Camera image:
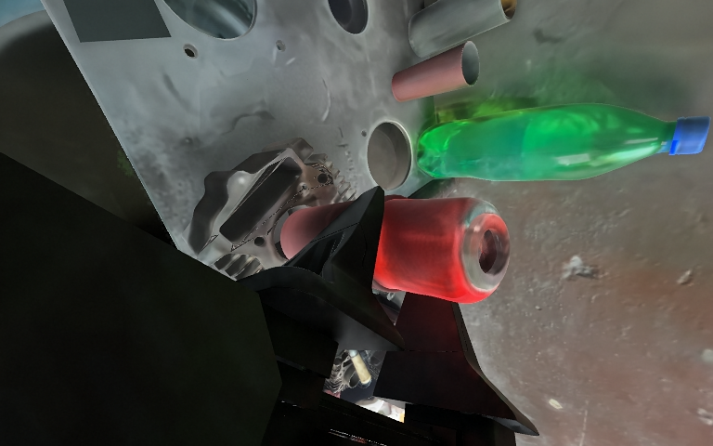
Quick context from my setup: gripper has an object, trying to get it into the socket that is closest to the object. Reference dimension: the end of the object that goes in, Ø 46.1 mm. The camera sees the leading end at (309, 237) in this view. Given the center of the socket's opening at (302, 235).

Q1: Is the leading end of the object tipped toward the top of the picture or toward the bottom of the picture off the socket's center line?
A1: down
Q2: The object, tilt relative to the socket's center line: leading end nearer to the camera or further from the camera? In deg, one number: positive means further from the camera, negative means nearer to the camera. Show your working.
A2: If it were straight, the object would be seen about 33° from end-on
It's seen about 26° from end-on
Its rear end leans 33 - 26 = 7° nearer to the camera, so its leading end points further from the camera
Answer: 7
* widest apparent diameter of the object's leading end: 59 px
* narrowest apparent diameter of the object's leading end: 54 px
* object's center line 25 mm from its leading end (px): (324, 238)
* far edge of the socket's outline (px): (325, 243)
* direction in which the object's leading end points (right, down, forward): [-0.59, 0.02, 0.80]
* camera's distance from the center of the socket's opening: 21.0 cm
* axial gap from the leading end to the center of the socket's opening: 9.3 mm
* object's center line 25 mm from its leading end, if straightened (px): (327, 243)
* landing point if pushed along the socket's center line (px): (303, 235)
